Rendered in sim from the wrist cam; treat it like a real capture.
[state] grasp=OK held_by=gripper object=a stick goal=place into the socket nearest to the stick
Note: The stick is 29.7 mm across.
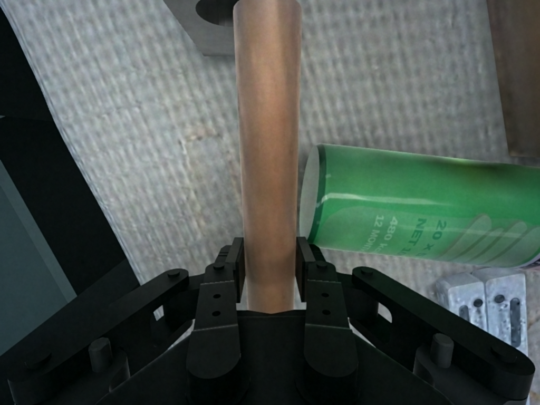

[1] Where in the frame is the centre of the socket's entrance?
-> (228, 12)
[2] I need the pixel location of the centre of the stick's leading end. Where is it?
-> (267, 6)
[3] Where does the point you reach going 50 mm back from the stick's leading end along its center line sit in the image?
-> (268, 127)
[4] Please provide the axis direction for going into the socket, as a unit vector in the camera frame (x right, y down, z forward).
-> [0.00, -0.98, -0.22]
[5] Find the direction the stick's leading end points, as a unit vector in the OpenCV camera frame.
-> [-0.01, -0.95, -0.33]
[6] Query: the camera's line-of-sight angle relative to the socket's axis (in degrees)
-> 66 degrees
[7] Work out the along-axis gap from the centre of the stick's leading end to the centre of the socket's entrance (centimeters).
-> 0.3 cm
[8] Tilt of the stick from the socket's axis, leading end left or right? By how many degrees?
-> left, 1 degree
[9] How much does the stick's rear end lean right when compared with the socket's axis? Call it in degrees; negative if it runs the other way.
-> 1
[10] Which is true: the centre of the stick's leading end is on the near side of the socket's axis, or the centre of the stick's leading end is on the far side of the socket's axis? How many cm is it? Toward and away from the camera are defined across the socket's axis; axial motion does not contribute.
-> near side, 1.4 cm
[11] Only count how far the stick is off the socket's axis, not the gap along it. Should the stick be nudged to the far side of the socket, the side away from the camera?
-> Yes
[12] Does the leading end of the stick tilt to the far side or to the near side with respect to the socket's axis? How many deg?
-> near side, 7 degrees
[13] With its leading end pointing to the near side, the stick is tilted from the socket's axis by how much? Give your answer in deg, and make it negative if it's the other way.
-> 7
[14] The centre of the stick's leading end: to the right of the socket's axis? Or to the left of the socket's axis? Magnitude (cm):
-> right, 1.8 cm
